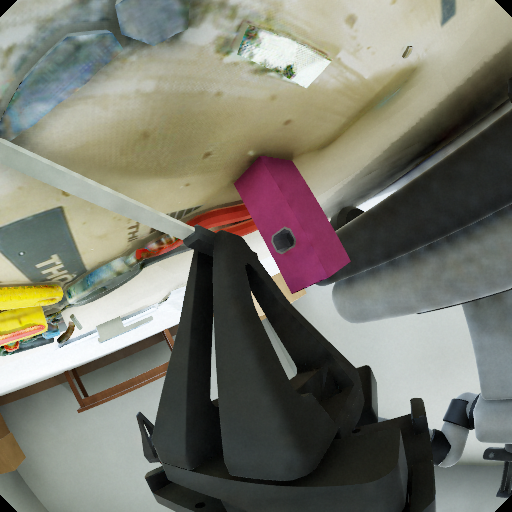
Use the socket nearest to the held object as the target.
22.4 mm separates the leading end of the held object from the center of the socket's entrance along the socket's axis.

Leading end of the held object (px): [251, 261]
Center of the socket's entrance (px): [283, 240]
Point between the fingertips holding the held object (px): [218, 239]
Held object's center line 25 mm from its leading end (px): [214, 245]
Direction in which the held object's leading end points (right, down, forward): [0.57, 0.26, 0.78]
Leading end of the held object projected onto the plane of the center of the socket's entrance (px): [279, 251]

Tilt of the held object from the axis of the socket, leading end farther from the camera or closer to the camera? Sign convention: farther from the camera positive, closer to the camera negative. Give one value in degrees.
13

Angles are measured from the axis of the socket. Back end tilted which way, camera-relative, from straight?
Toward the camera.

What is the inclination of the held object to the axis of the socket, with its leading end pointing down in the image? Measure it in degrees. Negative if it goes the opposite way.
26

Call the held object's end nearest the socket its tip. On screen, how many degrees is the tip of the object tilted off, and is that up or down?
26°, down

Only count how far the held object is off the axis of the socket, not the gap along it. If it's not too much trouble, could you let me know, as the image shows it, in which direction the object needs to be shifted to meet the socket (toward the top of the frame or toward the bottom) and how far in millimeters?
Toward the top of the frame, 4.7 mm

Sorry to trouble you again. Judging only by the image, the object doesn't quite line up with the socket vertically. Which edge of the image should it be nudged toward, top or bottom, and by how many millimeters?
Top, 4.7 mm

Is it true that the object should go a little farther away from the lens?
No

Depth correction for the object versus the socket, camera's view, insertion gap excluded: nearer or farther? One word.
nearer
